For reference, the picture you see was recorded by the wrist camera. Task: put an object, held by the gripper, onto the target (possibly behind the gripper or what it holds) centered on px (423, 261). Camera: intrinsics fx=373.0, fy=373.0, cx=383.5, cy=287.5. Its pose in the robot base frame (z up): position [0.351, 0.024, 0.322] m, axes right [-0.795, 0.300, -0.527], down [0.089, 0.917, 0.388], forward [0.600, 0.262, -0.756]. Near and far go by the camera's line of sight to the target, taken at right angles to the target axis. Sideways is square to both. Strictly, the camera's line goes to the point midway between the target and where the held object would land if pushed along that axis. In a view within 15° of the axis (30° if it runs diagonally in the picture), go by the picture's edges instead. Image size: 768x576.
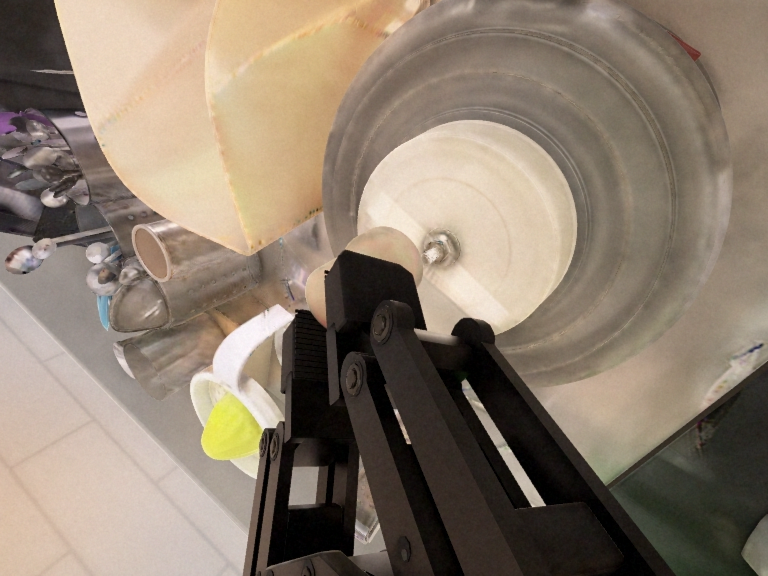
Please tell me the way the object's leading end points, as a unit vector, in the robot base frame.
[0.02, -0.03, -1.00]
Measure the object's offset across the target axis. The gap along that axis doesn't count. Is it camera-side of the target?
Yes.
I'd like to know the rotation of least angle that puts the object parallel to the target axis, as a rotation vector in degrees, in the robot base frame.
[1, 1, 0]
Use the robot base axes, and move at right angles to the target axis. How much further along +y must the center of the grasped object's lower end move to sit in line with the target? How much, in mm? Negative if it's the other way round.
8.9
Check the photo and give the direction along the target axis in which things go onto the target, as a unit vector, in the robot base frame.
[0.00, 0.00, -1.00]
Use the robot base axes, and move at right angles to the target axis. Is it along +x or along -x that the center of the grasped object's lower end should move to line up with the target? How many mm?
6.4 mm +x
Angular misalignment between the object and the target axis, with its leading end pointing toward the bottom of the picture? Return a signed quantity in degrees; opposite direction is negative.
-1.8
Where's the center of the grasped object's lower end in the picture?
(389,262)
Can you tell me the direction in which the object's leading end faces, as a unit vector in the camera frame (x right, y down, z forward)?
[0.50, -0.41, 0.76]
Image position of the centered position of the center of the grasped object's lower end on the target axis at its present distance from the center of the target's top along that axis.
(380,293)
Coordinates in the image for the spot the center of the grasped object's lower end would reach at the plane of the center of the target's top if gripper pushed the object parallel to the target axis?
(432,234)
